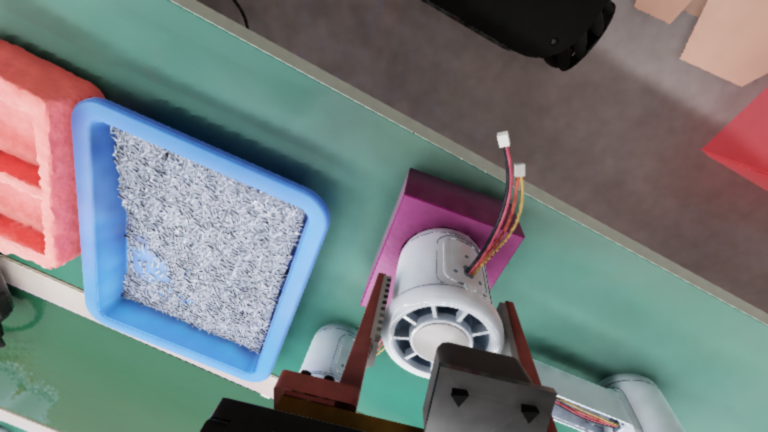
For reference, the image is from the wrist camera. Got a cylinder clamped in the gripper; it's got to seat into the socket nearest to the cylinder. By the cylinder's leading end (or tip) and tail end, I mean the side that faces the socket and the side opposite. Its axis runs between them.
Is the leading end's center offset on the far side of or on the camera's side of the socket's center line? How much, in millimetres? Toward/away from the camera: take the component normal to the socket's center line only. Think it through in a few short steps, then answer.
Leading end at (440, 260), socket at (439, 263)
Gap along the axis ≈ 1.0 mm
Pushed straight in, it lands at (440, 259)
Its miss has a component of 3.7 px towards the camera
Scale that way ≈ 1.32 px/mm
Offset = 3.7 / 1.32 = 2.8 mm
Answer: camera's side, 2.8 mm

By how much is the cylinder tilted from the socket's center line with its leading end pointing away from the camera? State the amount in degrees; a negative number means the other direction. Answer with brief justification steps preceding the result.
Leading end at (440, 260)
50 mm back along its center line: (440, 321)
If it were straight, that would be at (440, 320)
The difference has a component of 0.3 px away from the camera
At about 1.51 px/mm, that's 0.3 / 1.51 = 0.2 mm
Its tail end leans asin(0.2 / 50) = 0° that way
Answer: 0

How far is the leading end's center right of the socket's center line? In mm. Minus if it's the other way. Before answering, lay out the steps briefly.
Leading end at (440, 260), socket at (439, 263)
Gap along the axis ≈ 1.0 mm
Pushed straight in, it lands at (440, 259)
Its miss has a component of 0.7 px right
Scale that way ≈ 1.64 px/mm
Offset = 0.7 / 1.64 = 0.4 mm
Answer: +0.4
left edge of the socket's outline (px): (397, 262)
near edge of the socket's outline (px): (440, 226)
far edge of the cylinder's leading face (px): (440, 290)
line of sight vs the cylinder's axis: 36 degrees
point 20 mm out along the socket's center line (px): (439, 284)
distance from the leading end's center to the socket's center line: 2.8 mm
